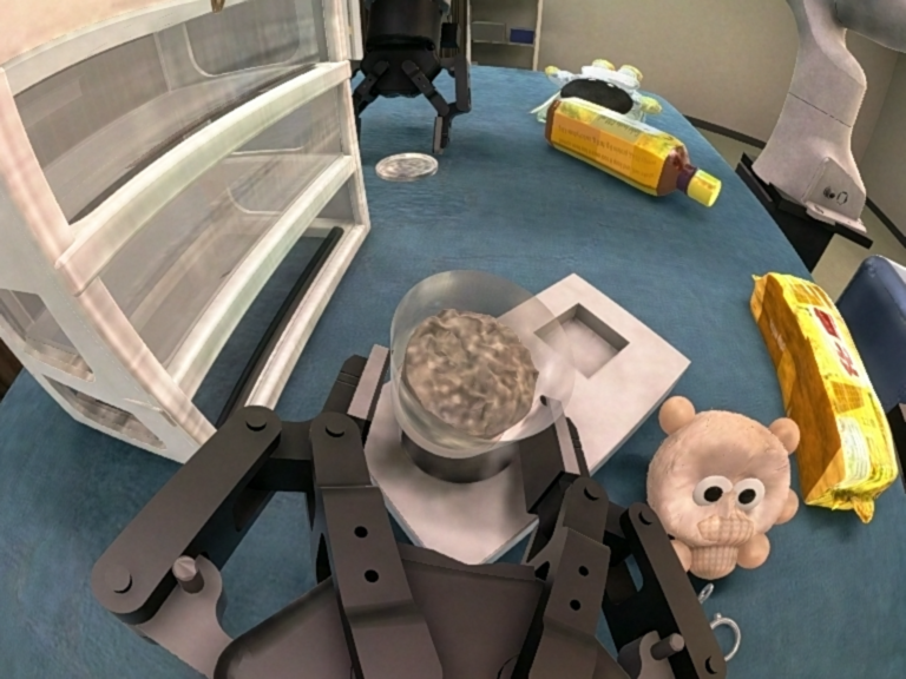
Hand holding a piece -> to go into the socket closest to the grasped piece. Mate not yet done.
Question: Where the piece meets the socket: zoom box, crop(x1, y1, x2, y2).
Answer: crop(370, 260, 610, 500)
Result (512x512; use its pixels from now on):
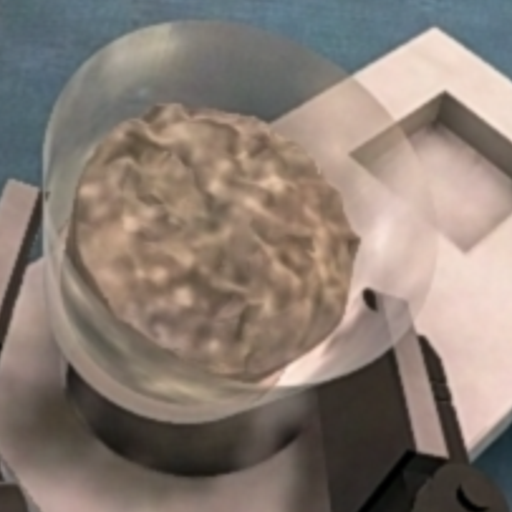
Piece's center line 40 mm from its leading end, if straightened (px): (177, 144)
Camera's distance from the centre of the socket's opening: 16.3 cm
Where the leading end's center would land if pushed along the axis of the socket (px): (173, 333)
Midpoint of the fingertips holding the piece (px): (193, 296)
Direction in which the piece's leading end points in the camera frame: [-0.28, 0.52, 0.80]
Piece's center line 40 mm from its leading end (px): (253, 183)
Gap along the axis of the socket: 13 mm
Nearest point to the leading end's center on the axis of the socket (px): (197, 315)

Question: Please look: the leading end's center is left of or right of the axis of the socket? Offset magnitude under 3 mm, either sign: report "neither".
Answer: Left

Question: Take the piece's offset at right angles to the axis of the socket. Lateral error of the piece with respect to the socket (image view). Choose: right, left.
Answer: Left
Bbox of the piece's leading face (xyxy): [43, 183, 296, 424]
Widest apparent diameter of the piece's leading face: 264 px
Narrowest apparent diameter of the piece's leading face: 230 px

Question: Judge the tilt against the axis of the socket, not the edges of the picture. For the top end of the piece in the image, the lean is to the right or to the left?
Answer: right

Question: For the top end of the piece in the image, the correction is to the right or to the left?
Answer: left
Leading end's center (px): (174, 297)
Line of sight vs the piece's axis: 29°
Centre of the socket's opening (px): (195, 351)
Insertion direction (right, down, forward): [-0.01, 0.66, 0.75]

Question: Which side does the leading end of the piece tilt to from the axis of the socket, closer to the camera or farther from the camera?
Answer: Farther

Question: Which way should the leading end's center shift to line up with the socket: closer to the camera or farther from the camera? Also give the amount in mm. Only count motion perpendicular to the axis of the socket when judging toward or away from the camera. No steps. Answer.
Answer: Closer, 4 mm

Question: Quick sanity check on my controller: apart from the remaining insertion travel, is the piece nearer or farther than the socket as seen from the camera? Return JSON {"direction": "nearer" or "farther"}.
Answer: {"direction": "farther"}
